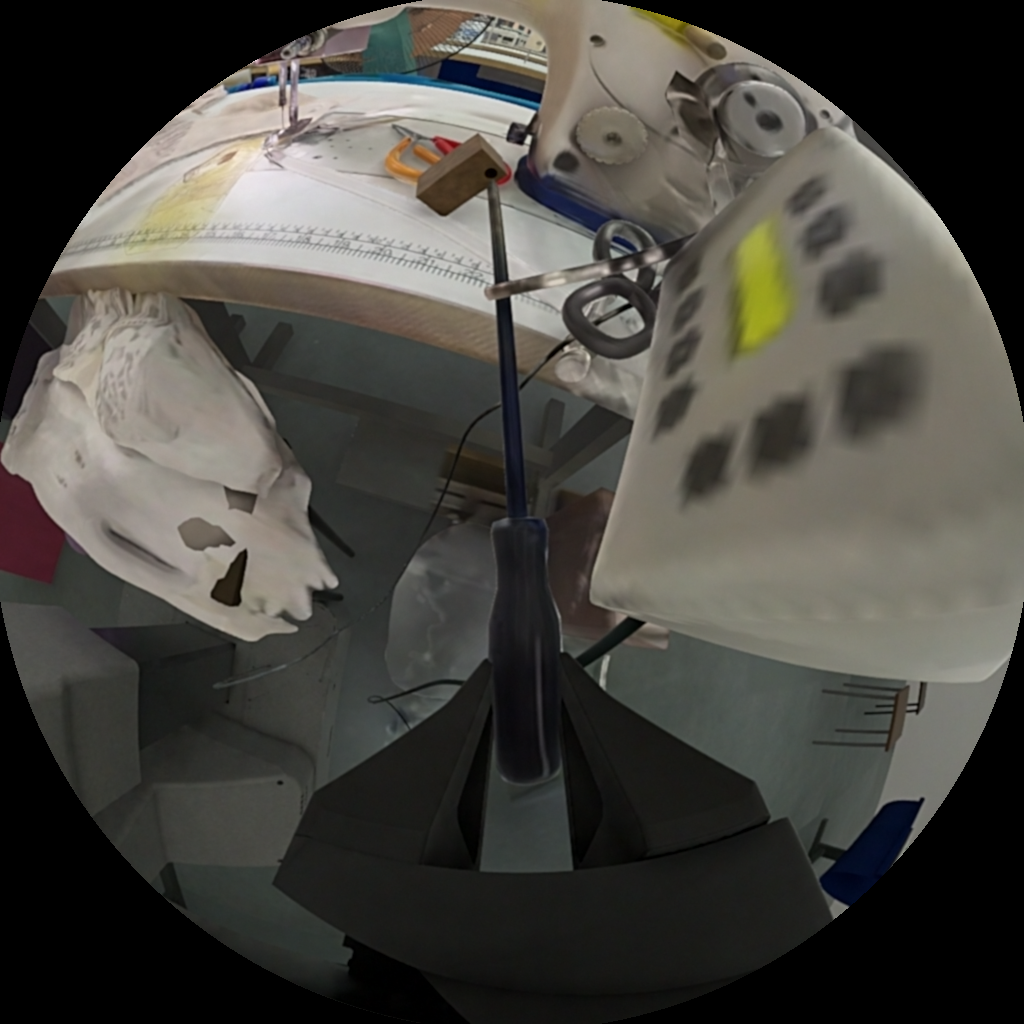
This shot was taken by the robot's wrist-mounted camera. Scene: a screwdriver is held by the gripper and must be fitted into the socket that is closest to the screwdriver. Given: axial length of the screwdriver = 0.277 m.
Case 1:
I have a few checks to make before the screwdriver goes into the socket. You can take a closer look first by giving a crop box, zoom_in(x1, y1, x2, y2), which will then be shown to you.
zoom_in(440, 130, 540, 230)
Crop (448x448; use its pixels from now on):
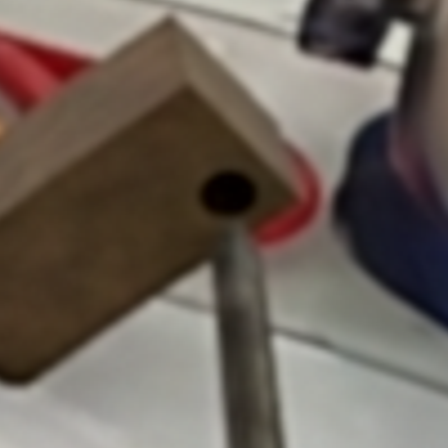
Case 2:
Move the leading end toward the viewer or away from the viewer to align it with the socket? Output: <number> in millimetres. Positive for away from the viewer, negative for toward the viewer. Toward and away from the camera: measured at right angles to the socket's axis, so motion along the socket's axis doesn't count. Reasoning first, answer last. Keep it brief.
Leading end at (233, 224), socket at (228, 194)
Gap along the axis ≈ 2.8 mm
Pushed straight in, it lands at (231, 216)
Its miss has a component of 22.2 px away from the viewer
Scale that way ≈ 6.29 px/mm
Offset = 22.2 / 6.29 = 3.5 mm
Answer: -3.5
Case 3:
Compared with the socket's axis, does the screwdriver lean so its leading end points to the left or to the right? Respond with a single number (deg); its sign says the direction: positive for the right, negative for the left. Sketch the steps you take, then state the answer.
Leading end at (233, 224)
30 mm back along its center line: (240, 336)
If it were straight, that would be at (257, 323)
The difference has a component of 19.9 px to the left
At about 8.87 px/mm, that's 19.9 / 8.87 = 2.2 mm
Its tail end leans asin(2.2 / 30) = 4° that way, so its leading end points to the right
Answer: 4
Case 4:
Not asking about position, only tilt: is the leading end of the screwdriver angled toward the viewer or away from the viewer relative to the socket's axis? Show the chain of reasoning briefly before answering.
Leading end at (233, 224)
30 mm back along its center line: (240, 336)
If it were straight, that would be at (257, 323)
The difference has a component of 10.2 px away from the viewer
At about 6.87 px/mm, that's 10.2 / 6.87 = 1.5 mm
Its tail end leans asin(1.5 / 30) = 3° that way, so its leading end points toward the viewer
Answer: Toward
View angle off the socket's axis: 24 degrees
